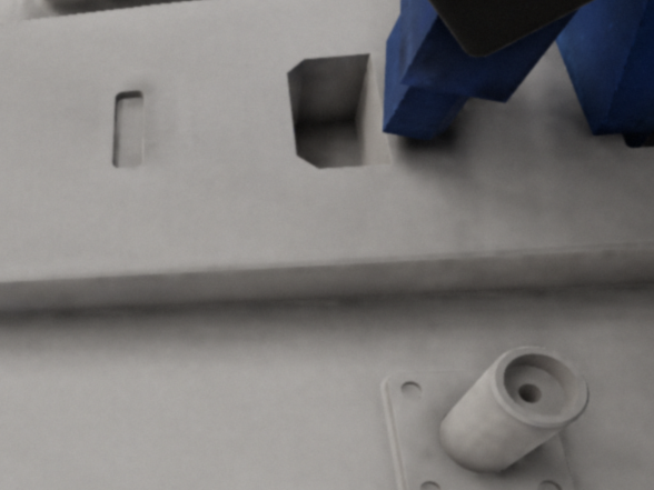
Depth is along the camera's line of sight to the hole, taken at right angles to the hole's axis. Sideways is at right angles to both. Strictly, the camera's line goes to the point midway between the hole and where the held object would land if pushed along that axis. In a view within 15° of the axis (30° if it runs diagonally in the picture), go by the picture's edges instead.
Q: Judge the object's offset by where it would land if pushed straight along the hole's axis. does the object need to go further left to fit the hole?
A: yes
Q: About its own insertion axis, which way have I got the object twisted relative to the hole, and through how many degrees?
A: Clockwise, through 10 degrees.
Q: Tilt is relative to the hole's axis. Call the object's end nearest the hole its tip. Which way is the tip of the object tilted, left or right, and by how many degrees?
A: Left, 11 degrees
